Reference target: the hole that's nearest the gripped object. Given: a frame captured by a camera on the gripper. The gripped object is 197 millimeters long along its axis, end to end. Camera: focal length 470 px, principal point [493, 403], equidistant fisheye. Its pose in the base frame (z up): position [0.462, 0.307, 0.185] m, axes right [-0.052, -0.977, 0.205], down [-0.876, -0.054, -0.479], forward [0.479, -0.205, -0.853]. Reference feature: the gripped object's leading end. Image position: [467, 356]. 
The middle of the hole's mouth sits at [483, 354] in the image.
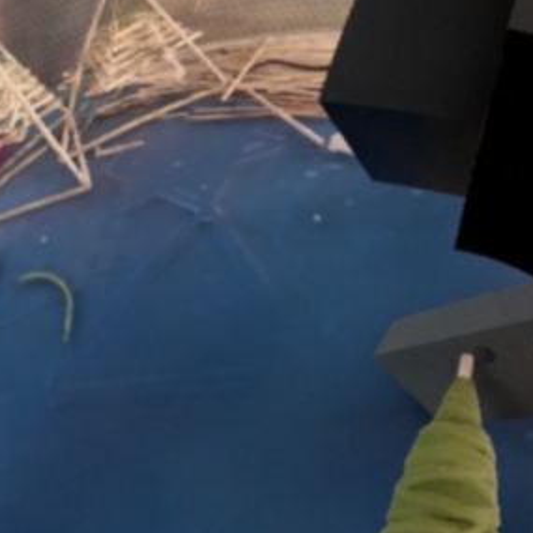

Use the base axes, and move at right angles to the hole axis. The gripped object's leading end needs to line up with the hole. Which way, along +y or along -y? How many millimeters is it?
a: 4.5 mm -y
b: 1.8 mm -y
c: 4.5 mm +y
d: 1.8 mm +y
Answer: a
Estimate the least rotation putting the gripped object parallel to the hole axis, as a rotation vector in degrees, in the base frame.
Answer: [0, -1, -13]
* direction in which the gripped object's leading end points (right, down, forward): [0.09, -0.85, 0.51]
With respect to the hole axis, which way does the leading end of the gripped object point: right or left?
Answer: left
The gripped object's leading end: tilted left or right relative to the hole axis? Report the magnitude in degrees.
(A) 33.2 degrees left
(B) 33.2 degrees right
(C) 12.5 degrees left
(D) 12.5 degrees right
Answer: C
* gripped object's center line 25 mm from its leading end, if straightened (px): [440, 417]
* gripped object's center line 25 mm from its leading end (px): [457, 421]
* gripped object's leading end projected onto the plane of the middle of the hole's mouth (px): [468, 354]
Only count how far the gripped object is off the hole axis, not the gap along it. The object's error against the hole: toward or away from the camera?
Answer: Away
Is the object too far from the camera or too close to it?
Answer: Too far from the camera, by 3.5 mm.
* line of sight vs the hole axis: 53.5 degrees
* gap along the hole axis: 1.1 mm
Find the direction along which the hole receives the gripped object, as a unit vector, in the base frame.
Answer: [0.93, -0.36, 0.00]
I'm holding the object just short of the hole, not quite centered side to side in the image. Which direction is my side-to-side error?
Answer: Leftward.
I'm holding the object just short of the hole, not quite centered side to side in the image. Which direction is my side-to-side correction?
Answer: Rightward.
